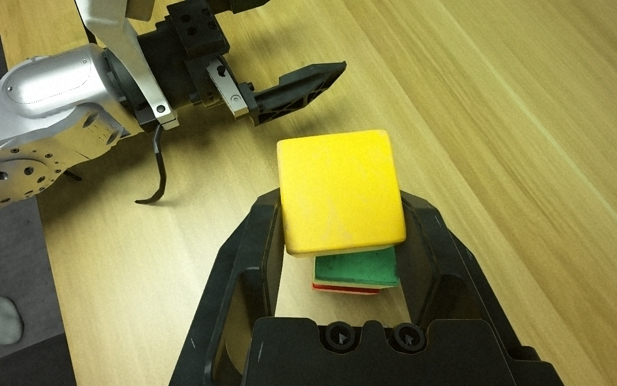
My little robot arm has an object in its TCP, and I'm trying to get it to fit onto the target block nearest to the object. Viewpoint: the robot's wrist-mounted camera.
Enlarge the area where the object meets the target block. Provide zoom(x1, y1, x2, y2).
zoom(220, 120, 470, 370)
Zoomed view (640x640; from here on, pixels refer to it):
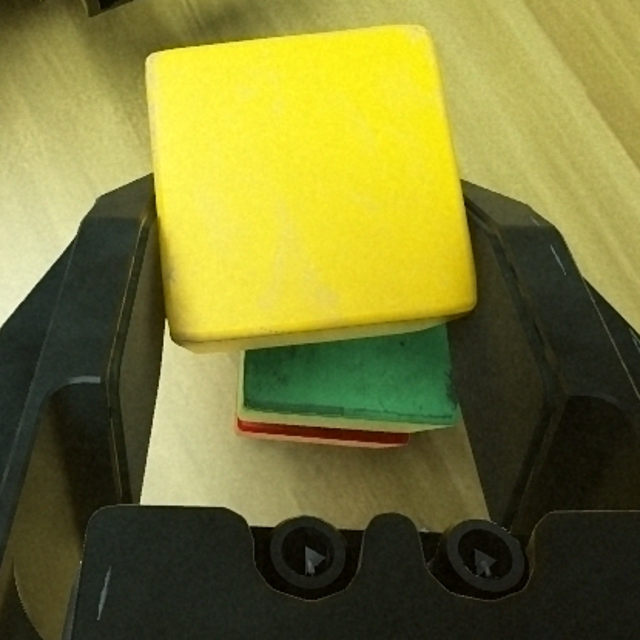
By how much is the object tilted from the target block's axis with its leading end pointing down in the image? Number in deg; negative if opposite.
-5
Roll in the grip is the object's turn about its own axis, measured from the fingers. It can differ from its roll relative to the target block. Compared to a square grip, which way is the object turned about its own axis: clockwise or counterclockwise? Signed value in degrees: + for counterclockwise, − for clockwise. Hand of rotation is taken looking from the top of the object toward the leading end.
8
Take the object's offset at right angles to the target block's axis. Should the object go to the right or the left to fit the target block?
It should go to the right.
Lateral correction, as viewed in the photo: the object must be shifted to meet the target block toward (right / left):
Right
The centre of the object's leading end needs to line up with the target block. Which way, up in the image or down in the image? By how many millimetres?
Down, 12 mm
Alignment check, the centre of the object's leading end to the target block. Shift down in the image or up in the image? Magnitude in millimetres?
Down, 12 mm
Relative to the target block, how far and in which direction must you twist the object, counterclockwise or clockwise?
Twist it 10° clockwise.
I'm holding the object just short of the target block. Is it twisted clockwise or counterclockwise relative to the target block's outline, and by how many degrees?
Counterclockwise, 10 degrees.
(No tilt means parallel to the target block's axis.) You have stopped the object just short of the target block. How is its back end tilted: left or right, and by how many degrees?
Left, 3°
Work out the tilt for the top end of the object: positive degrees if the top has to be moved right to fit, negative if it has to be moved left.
+3°
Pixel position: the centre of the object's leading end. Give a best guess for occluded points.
[292, 230]
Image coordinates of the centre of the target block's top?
[353, 308]
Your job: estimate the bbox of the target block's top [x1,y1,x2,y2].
[240, 199, 462, 426]
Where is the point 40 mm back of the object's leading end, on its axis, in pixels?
[306, 174]
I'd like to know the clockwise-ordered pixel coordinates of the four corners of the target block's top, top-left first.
[253, 199], [457, 213], [462, 426], [240, 410]
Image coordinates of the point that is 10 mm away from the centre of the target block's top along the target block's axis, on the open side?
[362, 297]
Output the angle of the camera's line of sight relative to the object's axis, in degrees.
11 degrees
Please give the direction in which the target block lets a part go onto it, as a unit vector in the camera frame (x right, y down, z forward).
[-0.01, 0.33, 0.95]
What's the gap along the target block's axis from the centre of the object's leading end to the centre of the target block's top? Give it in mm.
Can't tell exactly from nearly end-on: probably 8 to 24 mm. A look from the side would settle it.
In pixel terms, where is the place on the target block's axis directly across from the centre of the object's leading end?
[364, 295]
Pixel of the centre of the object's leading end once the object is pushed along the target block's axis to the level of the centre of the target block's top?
[287, 247]
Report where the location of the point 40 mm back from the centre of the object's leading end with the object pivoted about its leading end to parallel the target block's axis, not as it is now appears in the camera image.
[319, 147]
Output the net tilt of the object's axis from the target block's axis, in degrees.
6 degrees
